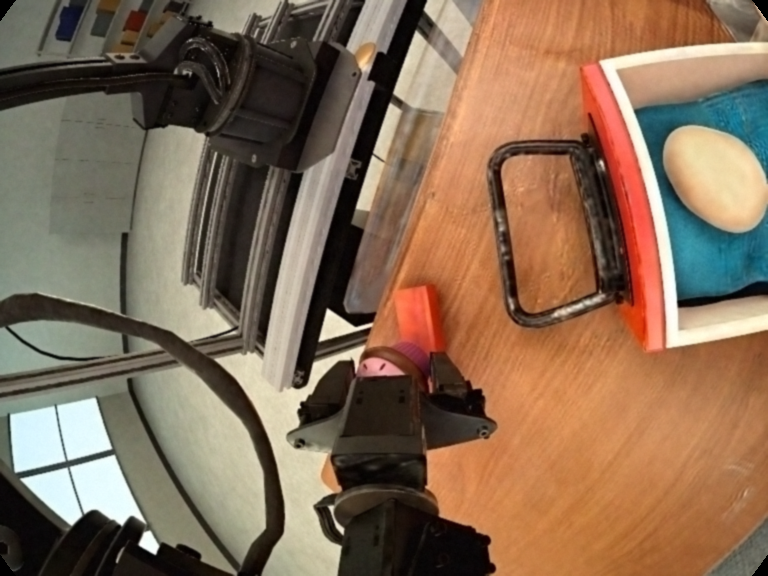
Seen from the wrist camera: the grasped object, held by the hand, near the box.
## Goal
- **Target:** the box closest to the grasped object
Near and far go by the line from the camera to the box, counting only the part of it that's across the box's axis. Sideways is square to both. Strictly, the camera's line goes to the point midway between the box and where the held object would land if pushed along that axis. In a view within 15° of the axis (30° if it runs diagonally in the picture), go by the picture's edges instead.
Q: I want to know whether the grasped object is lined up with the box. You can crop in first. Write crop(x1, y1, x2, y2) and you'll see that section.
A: crop(290, 210, 560, 480)
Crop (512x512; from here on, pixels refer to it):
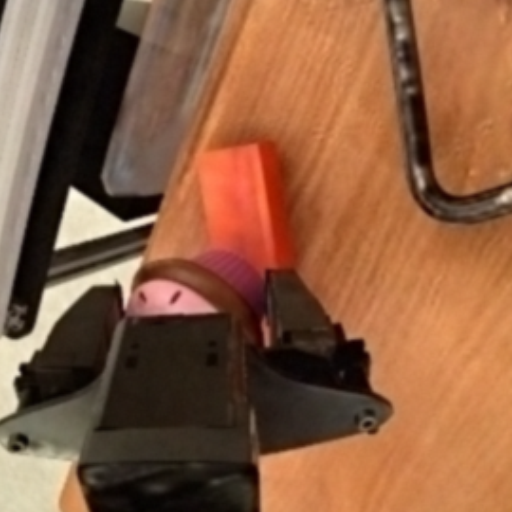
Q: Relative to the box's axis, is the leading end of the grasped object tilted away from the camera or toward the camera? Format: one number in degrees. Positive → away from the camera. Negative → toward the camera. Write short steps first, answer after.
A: Leading end at (232, 283)
10 mm back along its center line: (218, 299)
If it were straight, that would be at (218, 290)
The difference has a component of 4.9 px away from the camera
At about 2.33 px/mm, that's 4.9 / 2.33 = 2.1 mm
Its back end leans asin(2.1 / 10) = 12° that way, so its leading end points toward the camera
Answer: -12
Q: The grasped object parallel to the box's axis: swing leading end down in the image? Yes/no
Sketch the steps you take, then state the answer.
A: Leading end at (232, 283)
10 mm back along its center line: (218, 299)
If it were straight, that would be at (218, 290)
The difference has a component of 7.7 px down in the image
At about 2.84 px/mm, that's 7.7 / 2.84 = 2.7 mm
Its back end leans asin(2.7 / 10) = 16° that way, so its leading end points up in the image
Answer: yes
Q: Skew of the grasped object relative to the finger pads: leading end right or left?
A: right
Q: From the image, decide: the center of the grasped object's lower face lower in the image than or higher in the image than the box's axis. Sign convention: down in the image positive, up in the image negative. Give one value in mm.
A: +2.4
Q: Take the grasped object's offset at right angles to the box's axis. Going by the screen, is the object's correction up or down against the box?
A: The correction is up on the screen.
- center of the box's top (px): (244, 269)
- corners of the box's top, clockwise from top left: (193, 153), (257, 142), (295, 382), (231, 379)
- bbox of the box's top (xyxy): [193, 142, 295, 382]
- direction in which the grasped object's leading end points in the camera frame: [0.55, -0.41, 0.72]
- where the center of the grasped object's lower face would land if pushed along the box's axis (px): (246, 275)
